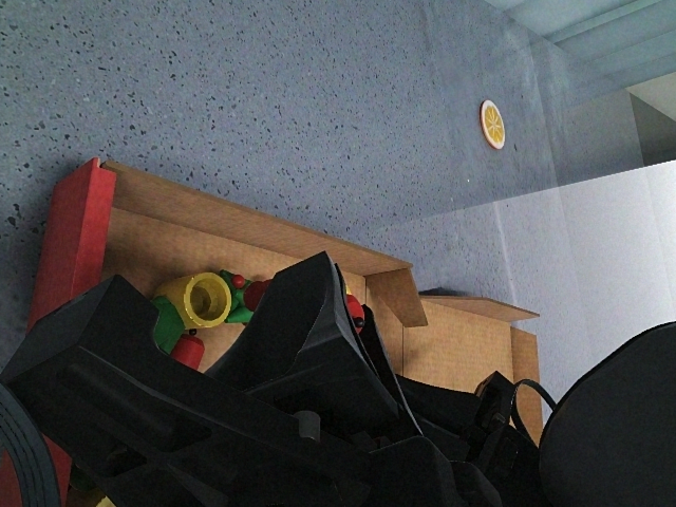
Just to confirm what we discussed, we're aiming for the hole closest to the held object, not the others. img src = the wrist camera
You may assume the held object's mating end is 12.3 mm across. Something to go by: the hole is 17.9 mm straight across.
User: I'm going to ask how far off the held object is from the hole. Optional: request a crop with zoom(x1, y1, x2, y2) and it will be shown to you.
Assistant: zoom(140, 240, 280, 380)
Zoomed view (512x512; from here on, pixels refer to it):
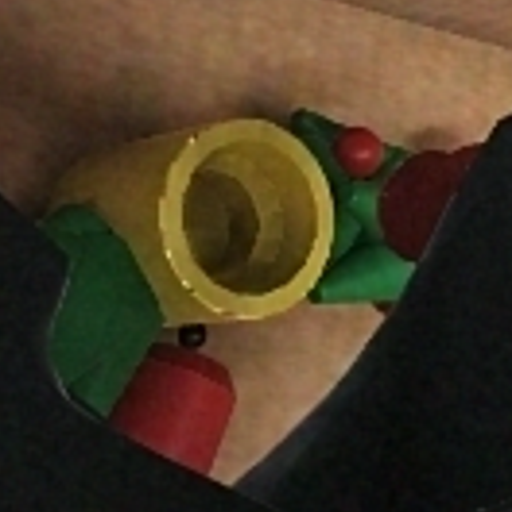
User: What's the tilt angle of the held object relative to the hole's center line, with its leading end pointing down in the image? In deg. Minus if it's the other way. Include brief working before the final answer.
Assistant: Leading end at (419, 204)
10 mm back along its center line: (475, 219)
If it were straight, that would be at (480, 195)
The difference has a component of 22.4 px down in the image
At about 9.65 px/mm, that's 22.4 / 9.65 = 2.3 mm
Its back end leans asin(2.3 / 10) = 13° that way, so its leading end points up in the image
=> -13
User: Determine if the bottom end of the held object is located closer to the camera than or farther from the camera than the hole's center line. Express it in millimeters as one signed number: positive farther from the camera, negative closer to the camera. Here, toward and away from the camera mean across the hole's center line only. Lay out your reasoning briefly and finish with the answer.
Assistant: Leading end at (419, 204), hole at (251, 216)
Gap along the axis ≈ 32.2 mm
Pushed straight in, it lands at (248, 231)
Its miss has a component of 5.3 px closer to the camera
Scale that way ≈ 7.27 px/mm
Offset = 5.3 / 7.27 = 0.7 mm
=> -0.7
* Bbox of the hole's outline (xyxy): [182, 140, 316, 294]
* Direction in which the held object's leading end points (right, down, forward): [-0.70, -0.09, 0.71]
